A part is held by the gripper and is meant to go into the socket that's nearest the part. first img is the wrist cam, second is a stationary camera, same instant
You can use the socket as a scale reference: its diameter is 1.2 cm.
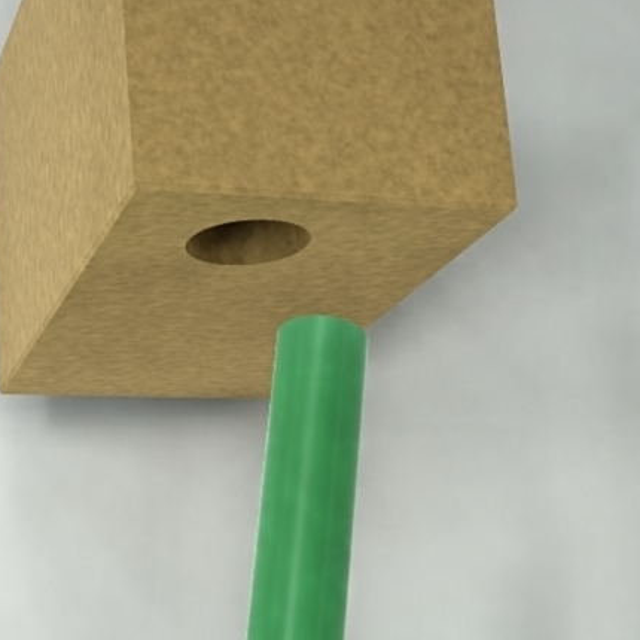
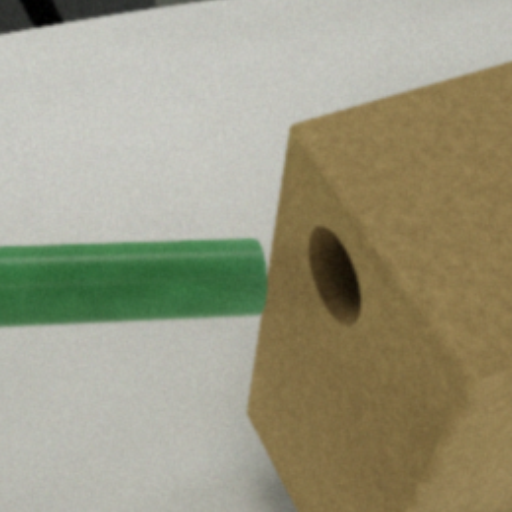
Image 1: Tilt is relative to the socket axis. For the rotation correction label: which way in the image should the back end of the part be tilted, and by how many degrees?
Right, 10°
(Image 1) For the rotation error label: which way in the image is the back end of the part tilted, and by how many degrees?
Left, 10°
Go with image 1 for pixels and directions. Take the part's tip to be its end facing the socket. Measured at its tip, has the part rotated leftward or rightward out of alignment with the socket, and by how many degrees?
Rightward, 10°
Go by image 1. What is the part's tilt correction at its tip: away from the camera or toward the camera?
The tip needs 11° toward the camera.
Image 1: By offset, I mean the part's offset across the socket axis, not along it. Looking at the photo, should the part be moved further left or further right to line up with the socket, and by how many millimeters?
Further left, 6.1 mm
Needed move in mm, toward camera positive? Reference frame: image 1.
-7.4 mm
